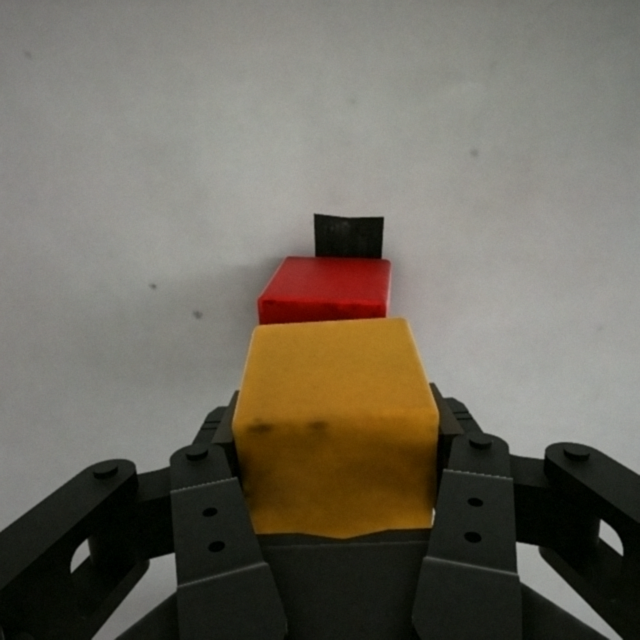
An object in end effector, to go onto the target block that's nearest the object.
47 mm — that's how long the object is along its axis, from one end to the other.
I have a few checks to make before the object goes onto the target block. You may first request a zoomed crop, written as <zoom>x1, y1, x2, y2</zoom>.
<zoom>180, 170, 550, 540</zoom>
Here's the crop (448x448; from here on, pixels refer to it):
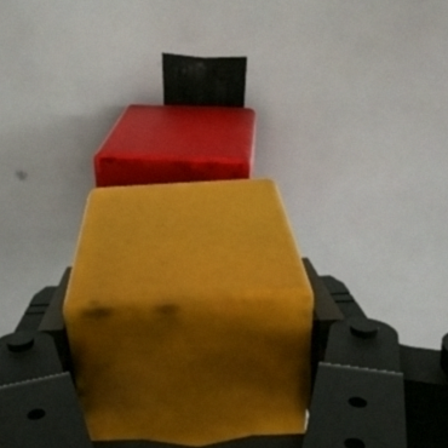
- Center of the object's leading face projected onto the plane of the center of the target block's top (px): [196, 216]
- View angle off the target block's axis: 33°

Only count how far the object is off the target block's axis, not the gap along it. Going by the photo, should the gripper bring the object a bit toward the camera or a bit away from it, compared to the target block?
A bit away from the camera, 7 mm.

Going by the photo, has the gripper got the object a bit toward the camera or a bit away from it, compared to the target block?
A bit toward the camera, 7 mm.
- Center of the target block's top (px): [170, 229]

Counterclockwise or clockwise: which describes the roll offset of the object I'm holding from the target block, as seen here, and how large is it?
Counterclockwise, 2°.

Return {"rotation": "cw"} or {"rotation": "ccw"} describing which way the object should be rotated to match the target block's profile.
{"rotation": "cw"}
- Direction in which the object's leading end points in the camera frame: [-0.01, -0.47, 0.88]

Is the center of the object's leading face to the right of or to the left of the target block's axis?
Right

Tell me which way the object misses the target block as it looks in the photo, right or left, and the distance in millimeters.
Right, 6 millimeters
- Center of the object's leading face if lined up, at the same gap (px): [158, 270]

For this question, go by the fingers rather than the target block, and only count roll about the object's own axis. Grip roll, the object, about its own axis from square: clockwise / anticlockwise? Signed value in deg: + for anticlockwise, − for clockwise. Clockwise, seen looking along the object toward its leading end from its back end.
1
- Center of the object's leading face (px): [186, 256]
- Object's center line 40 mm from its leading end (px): [191, 366]

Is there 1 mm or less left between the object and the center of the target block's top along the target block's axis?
No
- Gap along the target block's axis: 21 mm

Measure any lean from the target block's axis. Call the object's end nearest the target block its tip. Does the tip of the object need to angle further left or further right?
Further right

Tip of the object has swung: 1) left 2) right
1
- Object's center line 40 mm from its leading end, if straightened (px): [159, 362]
